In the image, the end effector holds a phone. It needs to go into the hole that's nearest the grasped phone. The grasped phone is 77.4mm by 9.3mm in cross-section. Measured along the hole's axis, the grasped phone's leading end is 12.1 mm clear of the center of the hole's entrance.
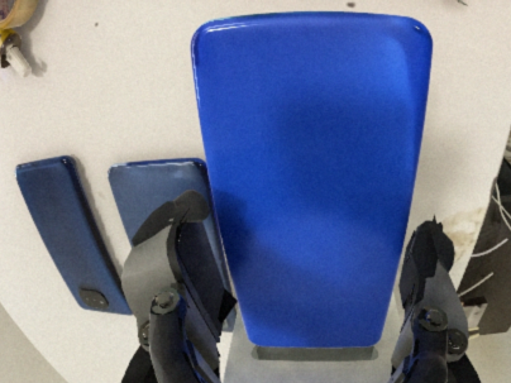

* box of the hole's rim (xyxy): [250, 343, 379, 360]

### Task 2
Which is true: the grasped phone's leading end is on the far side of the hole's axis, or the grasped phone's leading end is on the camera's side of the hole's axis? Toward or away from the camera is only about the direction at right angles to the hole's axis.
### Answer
camera's side

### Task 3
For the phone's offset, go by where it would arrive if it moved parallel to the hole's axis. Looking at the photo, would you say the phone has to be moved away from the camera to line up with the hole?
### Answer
Yes
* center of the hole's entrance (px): (314, 353)

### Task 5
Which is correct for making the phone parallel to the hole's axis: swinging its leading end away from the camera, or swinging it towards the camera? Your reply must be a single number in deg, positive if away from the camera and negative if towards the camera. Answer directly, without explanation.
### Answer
-1.2
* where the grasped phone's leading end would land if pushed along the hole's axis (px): (314, 355)

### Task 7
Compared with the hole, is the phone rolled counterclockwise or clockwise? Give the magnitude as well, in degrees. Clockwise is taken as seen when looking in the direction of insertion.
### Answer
0.5 degrees clockwise
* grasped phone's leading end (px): (314, 344)
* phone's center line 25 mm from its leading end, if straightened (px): (314, 318)
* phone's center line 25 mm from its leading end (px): (313, 318)
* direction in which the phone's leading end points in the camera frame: [0.00, 0.79, 0.62]
